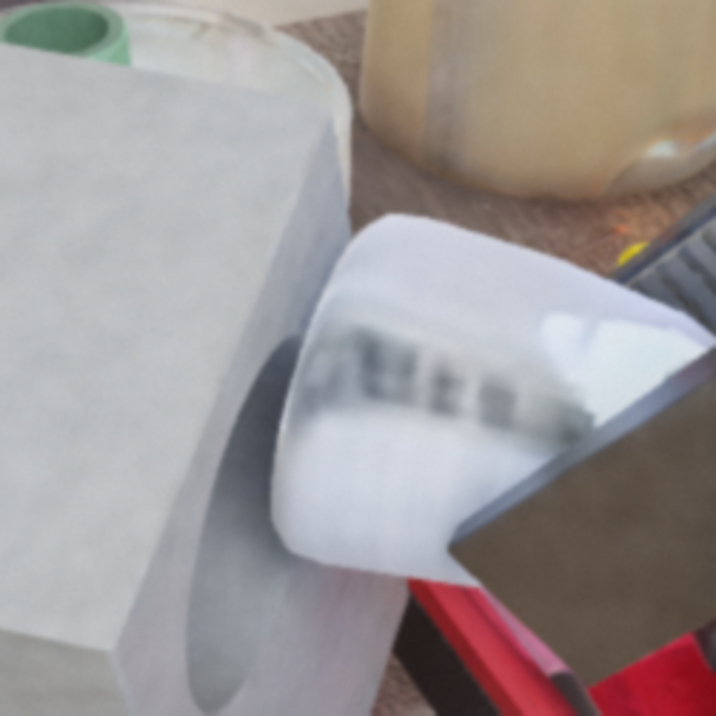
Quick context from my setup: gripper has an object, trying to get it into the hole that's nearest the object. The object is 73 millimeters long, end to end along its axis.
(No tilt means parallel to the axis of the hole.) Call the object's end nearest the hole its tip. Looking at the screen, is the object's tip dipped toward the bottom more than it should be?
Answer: No
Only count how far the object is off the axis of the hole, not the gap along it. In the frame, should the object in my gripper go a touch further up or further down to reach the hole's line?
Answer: down
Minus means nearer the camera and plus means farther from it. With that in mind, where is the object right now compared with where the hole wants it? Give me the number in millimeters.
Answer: +12 mm
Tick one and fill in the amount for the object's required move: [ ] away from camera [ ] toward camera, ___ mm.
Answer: Toward camera, 12 mm
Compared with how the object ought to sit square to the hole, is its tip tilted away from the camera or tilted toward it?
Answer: Toward it
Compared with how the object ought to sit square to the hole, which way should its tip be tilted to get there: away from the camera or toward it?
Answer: Away from the camera
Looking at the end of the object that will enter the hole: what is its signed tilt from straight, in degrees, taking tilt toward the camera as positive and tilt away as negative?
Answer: 2°
